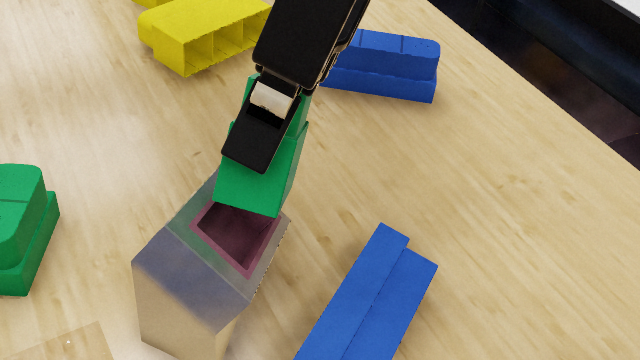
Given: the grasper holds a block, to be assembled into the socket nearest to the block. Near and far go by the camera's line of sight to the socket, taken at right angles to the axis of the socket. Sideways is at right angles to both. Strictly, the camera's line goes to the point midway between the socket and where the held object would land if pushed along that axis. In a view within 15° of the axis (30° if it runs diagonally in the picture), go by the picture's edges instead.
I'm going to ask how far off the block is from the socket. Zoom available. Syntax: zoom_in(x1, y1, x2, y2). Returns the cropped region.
zoom_in(120, 90, 340, 310)
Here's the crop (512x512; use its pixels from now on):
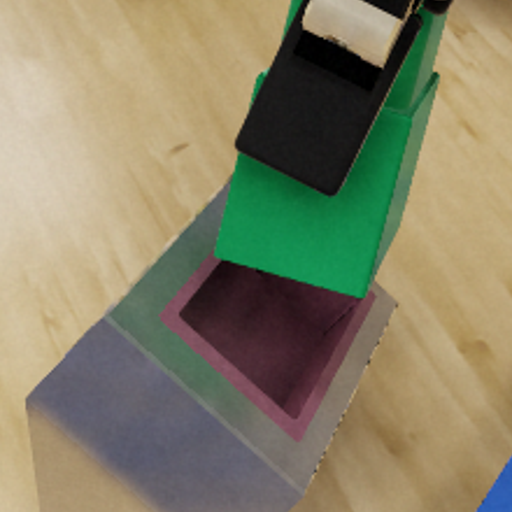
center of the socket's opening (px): [279, 305]
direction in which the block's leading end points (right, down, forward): [-0.26, 0.94, 0.23]
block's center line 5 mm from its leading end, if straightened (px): [329, 225]
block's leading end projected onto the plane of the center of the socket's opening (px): [267, 287]

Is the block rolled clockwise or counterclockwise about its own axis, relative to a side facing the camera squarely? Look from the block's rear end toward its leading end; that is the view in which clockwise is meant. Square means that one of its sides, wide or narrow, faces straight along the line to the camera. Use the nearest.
clockwise
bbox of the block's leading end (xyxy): [211, 189, 400, 300]

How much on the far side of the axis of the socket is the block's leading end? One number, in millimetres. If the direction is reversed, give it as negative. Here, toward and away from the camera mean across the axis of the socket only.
2.1

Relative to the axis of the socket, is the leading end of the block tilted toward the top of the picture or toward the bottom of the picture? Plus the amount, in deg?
29° down

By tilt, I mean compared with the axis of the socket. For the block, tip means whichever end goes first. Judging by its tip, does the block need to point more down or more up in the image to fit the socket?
up
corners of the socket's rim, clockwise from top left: [264, 205], [363, 296], [295, 421], [177, 315]

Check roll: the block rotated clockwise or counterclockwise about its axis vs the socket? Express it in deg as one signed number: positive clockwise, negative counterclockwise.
-1

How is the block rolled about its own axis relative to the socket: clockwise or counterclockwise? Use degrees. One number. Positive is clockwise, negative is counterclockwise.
-1
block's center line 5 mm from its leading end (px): [320, 218]
